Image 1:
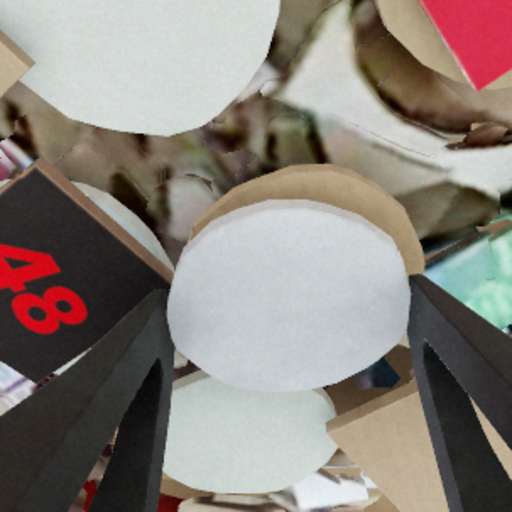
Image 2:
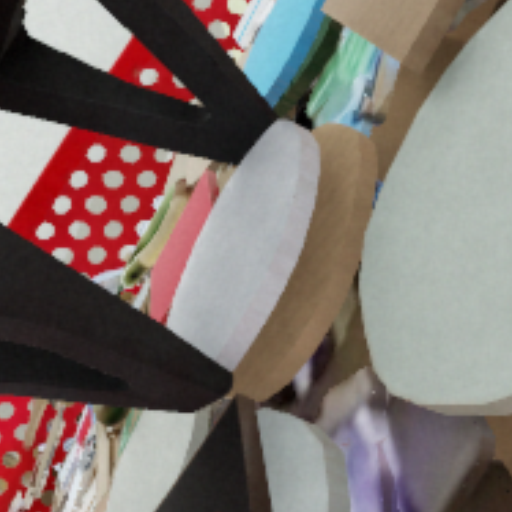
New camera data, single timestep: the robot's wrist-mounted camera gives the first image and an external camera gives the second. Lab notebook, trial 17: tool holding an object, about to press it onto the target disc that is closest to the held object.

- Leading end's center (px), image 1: (289, 302)
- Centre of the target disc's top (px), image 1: (301, 282)
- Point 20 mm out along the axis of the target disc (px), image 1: (309, 344)
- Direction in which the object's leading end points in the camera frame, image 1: [-0.05, -0.52, 0.85]
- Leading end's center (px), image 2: (244, 256)
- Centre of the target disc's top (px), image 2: (274, 257)
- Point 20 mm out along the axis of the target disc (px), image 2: (181, 213)
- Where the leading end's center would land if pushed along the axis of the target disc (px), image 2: (272, 270)
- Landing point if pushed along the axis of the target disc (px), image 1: (287, 285)
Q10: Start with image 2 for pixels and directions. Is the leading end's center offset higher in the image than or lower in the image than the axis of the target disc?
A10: Lower
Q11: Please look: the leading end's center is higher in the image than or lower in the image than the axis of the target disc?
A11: Lower
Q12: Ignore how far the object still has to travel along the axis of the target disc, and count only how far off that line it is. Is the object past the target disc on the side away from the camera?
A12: No
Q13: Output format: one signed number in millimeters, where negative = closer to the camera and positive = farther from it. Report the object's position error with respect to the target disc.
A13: -2.5
